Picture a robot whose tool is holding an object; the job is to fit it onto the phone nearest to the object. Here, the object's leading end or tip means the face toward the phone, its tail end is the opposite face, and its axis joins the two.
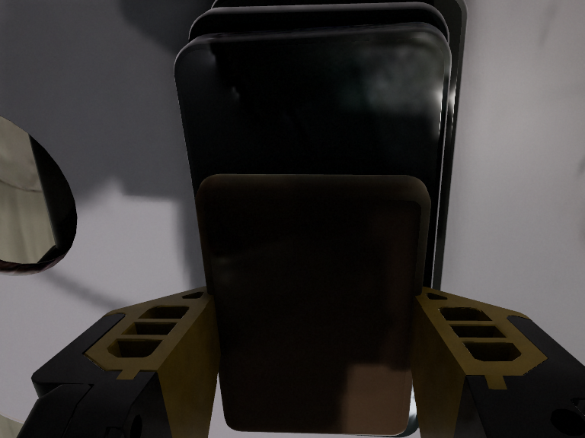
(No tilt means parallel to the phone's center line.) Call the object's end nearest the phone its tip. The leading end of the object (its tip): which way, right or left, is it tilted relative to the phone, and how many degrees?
Left, 5°

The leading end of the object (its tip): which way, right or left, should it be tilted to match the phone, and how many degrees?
Right, 5°

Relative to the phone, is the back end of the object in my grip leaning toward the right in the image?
Yes

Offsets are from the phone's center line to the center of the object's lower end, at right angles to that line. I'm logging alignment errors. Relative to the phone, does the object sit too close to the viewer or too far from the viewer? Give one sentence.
It sits too far from the viewer.

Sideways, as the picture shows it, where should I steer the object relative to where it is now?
Further left

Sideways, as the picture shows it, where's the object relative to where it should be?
Too far right
